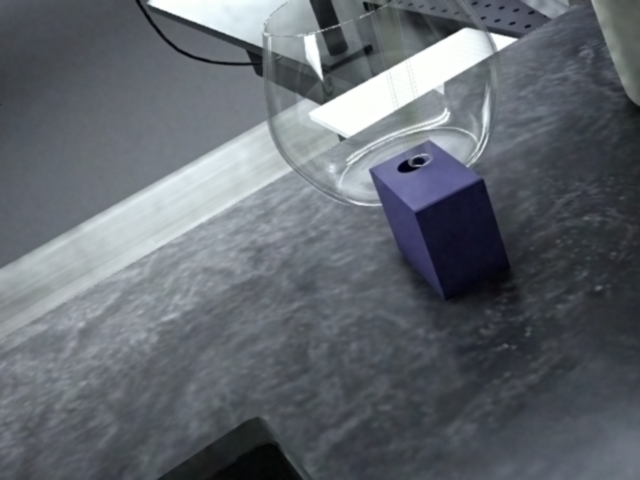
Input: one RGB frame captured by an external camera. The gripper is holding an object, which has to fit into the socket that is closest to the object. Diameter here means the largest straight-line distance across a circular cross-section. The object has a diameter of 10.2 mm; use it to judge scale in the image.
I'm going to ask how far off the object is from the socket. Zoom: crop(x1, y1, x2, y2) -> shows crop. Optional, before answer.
crop(360, 80, 460, 180)
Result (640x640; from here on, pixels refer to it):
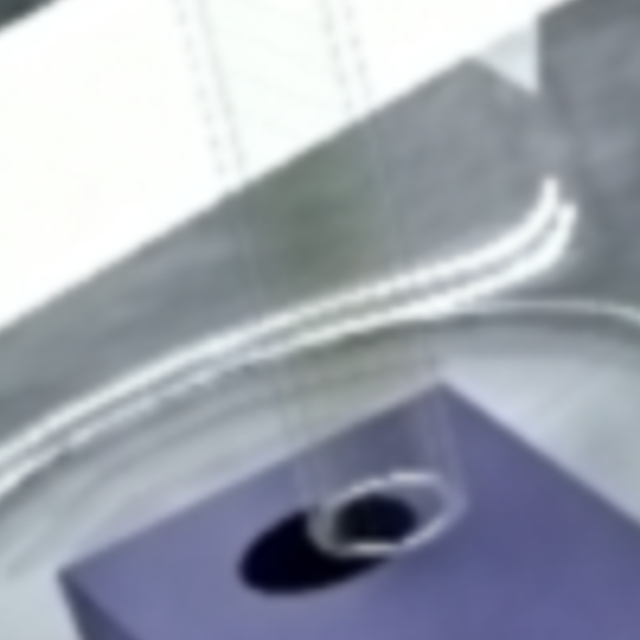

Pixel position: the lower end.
(389, 518)

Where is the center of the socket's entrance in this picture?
(327, 544)

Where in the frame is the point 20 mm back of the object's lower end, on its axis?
(322, 246)

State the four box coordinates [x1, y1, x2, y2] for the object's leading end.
[312, 477, 466, 559]

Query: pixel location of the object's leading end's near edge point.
(401, 554)

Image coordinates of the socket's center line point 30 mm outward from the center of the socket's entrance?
(185, 139)

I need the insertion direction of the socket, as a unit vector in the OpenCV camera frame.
[0.35, 0.81, 0.48]

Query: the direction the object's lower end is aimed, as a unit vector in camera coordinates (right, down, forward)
[0.27, 0.81, 0.53]

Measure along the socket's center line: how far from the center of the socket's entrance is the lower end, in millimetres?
1.4 mm

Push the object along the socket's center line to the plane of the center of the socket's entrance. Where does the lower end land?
(395, 536)

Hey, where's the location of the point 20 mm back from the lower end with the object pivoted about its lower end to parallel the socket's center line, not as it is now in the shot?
(296, 248)

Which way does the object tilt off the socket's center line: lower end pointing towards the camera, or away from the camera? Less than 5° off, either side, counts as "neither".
neither

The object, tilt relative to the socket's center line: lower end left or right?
left
